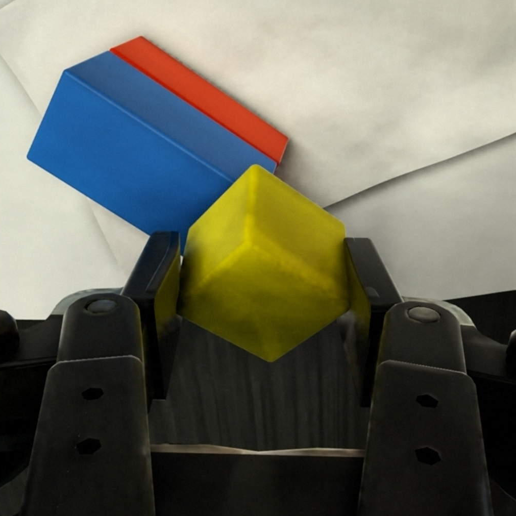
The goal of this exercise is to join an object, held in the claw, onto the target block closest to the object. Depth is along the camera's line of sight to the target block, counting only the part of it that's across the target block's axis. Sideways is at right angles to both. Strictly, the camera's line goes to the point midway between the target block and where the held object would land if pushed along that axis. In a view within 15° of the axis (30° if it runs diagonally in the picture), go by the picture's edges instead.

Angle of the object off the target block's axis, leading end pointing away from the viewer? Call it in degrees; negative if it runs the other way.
-11
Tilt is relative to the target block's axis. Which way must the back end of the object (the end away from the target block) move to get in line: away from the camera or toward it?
Toward it
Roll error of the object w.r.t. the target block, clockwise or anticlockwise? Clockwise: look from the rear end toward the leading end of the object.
Clockwise
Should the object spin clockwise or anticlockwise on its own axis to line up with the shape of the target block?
Anticlockwise
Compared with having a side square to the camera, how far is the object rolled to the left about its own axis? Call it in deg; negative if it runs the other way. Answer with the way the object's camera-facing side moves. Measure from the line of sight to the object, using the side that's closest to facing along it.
-36
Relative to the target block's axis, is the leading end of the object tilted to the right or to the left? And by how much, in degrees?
13° left
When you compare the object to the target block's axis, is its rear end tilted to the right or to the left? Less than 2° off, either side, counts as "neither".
Right
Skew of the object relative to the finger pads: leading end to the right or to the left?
Right
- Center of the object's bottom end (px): (266, 225)
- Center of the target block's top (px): (141, 179)
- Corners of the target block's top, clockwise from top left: (62, 67), (264, 200), (210, 276), (23, 159)
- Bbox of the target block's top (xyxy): [23, 67, 264, 276]
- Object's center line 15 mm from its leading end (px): (263, 268)
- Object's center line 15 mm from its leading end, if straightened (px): (256, 253)
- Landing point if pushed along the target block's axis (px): (270, 212)
